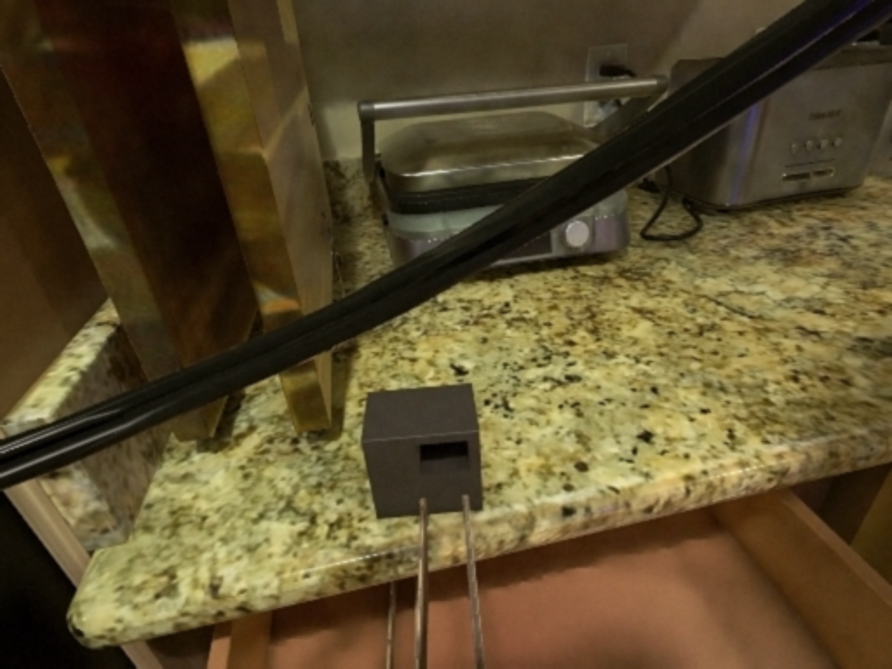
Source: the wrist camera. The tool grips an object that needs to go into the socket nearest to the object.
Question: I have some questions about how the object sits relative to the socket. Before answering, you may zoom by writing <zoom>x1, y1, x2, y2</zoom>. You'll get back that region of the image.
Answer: <zoom>300, 349, 620, 669</zoom>
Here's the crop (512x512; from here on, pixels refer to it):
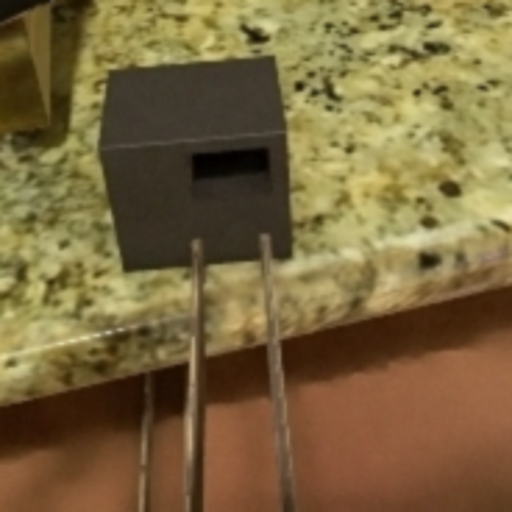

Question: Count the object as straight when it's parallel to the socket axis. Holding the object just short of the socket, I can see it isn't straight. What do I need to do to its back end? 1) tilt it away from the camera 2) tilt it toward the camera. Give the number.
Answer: 1

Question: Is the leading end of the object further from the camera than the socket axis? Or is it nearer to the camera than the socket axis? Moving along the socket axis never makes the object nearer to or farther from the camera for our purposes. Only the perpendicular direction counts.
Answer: further
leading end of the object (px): [232, 258]
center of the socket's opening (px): [230, 174]
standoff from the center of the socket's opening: 31.0 mm
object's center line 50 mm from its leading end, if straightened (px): [241, 408]
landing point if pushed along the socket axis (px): [228, 187]
